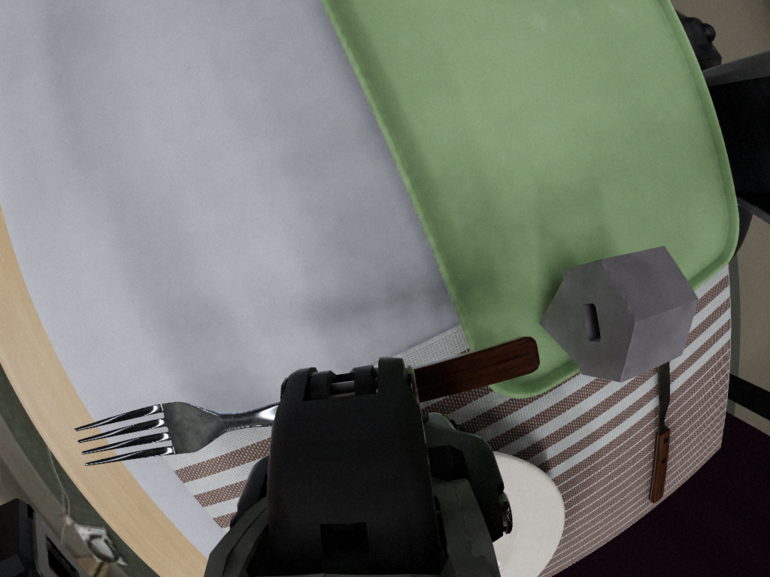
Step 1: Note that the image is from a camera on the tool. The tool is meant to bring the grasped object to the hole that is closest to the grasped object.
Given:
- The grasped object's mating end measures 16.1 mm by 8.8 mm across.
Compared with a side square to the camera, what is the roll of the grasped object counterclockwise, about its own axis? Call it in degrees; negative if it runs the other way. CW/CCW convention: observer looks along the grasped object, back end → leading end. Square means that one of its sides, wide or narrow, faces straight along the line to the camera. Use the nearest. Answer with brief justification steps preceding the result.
Across its leading end, its midline runs from (532, 336) to (537, 366)
Square to the camera, that would run from (530, 336) to (538, 366)
So it's rolled about 12° clockwise
Answer: -12
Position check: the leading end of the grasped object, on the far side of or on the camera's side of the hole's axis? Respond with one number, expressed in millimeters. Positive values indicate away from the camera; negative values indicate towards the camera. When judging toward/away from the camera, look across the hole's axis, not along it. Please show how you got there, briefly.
Leading end at (534, 351), hole at (591, 322)
Gap along the axis ≈ 29.6 mm
Pushed straight in, it lands at (588, 335)
Its miss has a component of 6.7 px away from the camera
Scale that way ≈ 1.21 px/mm
Offset = 6.7 / 1.21 = 5.5 mm
Answer: 5.5
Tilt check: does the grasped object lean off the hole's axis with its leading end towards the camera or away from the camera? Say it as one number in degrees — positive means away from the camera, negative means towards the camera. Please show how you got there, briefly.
If it were straight, the grasped object would be seen about 64° from end-on
It's seen about 64° from end-on
Its back end leans 64 - 64 = 0°
Answer: 0
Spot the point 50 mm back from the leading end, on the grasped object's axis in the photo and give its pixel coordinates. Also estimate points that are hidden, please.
(425, 382)
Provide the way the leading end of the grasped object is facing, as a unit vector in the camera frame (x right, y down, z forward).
[0.97, -0.21, 0.10]
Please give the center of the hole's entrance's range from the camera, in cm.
17.7 cm
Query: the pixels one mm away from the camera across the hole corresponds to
1.2
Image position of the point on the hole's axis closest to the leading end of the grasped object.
(537, 338)
